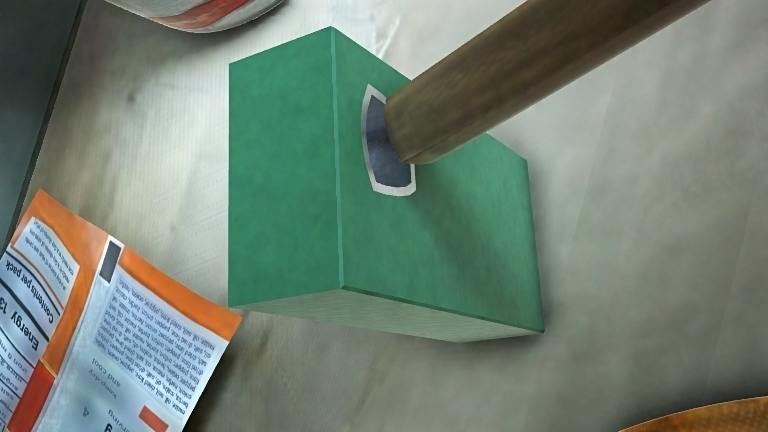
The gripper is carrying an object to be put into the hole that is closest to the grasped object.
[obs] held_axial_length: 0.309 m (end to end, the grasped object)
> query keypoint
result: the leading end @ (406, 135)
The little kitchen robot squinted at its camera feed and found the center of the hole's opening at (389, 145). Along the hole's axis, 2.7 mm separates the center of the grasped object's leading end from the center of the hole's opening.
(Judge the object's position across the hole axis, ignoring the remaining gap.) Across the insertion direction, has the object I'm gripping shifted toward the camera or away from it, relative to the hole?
It has shifted away from the camera.
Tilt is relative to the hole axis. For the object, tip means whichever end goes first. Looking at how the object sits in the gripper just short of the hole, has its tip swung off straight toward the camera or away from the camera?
Its tip has swung 6° away from the camera.
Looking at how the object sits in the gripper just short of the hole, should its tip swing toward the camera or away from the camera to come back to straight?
Its tip should swing 6° toward the camera.
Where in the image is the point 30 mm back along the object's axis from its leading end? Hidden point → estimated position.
(529, 59)
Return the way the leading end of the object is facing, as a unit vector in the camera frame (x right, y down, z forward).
[-0.71, 0.39, 0.59]
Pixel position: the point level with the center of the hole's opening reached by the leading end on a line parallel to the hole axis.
(394, 139)
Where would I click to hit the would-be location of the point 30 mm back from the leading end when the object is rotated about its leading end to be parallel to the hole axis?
(550, 96)
